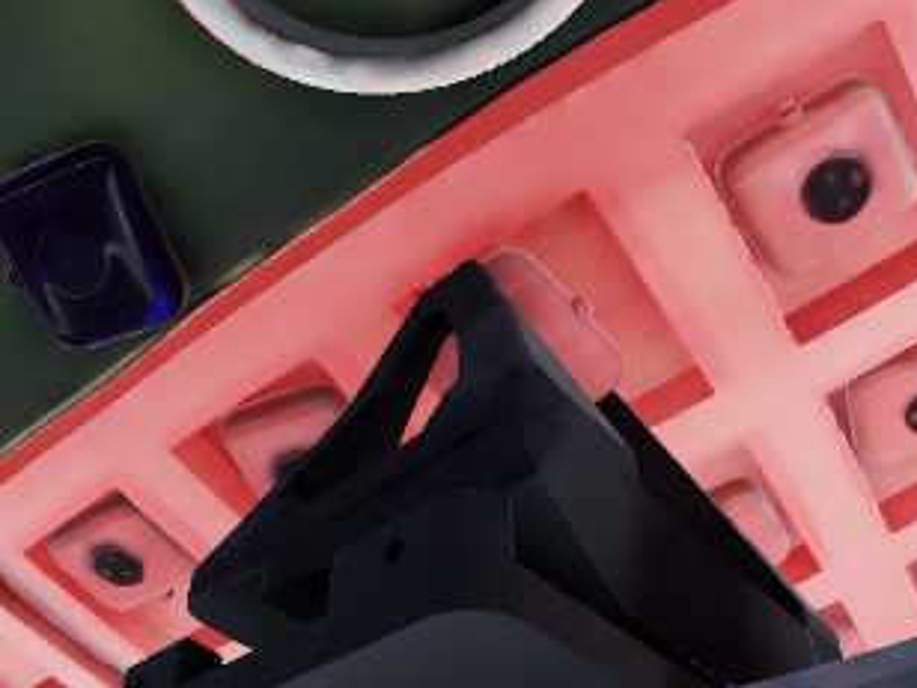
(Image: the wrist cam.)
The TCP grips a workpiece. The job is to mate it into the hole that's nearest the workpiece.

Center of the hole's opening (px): [561, 352]
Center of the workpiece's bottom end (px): [510, 344]
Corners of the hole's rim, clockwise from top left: [388, 305], [585, 186], [716, 393], [541, 486]
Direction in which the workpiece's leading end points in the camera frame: [-0.13, -0.56, 0.82]
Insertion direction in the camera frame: [-0.06, -0.52, 0.85]
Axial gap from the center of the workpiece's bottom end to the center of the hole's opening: 4 mm
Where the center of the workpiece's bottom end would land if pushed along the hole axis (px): [509, 335]

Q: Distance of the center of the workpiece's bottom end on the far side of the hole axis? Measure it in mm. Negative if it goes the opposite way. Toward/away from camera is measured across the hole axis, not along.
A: -6

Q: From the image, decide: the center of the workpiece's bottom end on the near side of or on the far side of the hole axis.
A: Near side

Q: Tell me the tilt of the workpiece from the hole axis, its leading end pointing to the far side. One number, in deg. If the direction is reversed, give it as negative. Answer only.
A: -3.4

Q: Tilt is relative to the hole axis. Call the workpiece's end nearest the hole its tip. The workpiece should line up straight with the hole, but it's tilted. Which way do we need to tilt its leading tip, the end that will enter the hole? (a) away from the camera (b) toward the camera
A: a

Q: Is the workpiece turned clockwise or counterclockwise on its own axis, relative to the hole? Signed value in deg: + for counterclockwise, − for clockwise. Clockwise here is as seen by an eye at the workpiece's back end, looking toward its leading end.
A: 6.7
